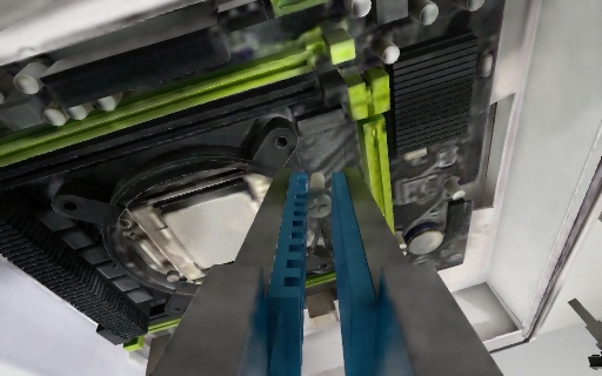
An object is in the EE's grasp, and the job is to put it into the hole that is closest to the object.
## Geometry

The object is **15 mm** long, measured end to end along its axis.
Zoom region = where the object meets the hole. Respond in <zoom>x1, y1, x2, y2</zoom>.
<zoom>210, 80, 380, 250</zoom>
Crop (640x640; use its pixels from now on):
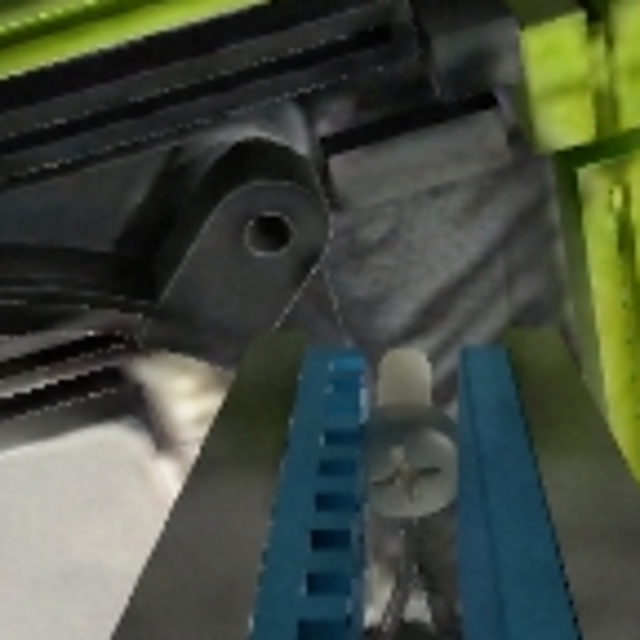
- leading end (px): [404, 366]
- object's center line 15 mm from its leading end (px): [405, 474]
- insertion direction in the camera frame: [-0.17, -0.64, 0.75]
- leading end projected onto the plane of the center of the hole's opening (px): [350, 204]
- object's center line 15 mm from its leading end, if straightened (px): [449, 501]

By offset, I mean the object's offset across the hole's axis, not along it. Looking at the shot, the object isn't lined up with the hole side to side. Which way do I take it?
Left

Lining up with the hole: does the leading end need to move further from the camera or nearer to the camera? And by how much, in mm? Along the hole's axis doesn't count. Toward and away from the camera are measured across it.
further, 0.8 mm

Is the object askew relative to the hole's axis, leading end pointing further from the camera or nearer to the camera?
further

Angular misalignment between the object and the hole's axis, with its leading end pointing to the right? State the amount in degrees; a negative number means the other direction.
9
